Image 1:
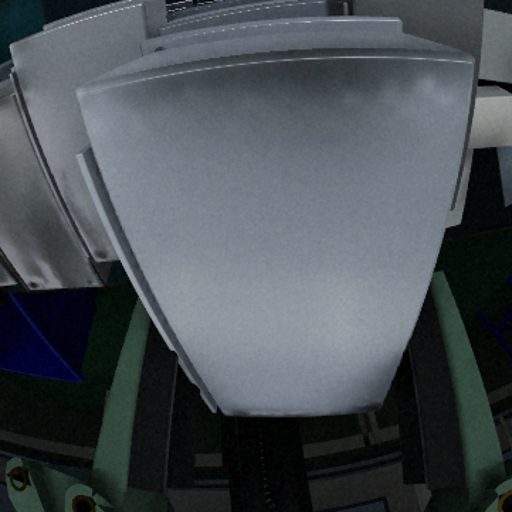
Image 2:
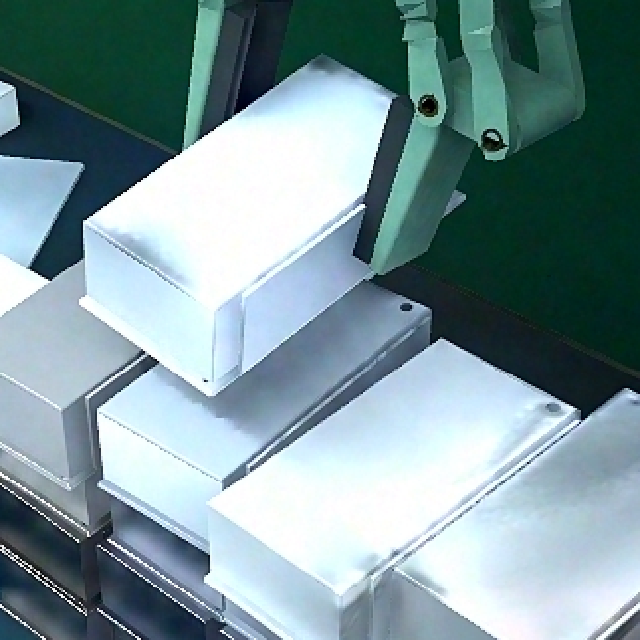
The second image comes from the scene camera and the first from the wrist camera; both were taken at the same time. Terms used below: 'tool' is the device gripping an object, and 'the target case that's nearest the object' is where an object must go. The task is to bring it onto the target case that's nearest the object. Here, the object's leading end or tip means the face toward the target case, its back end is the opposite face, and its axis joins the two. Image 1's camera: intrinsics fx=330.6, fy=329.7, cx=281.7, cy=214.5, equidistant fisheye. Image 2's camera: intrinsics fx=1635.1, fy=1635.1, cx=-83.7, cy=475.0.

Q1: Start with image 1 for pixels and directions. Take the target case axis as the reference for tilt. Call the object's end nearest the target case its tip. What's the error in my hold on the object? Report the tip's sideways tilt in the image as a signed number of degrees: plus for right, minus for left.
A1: 8°
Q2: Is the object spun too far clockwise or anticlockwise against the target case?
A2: clockwise
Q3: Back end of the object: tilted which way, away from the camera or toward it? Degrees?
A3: Toward the camera, 4°
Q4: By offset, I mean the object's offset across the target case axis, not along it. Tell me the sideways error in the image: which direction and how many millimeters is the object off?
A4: Right, 3.2 mm
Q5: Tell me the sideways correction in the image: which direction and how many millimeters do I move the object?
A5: Left, 3.2 mm
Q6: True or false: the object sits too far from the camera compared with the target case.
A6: True
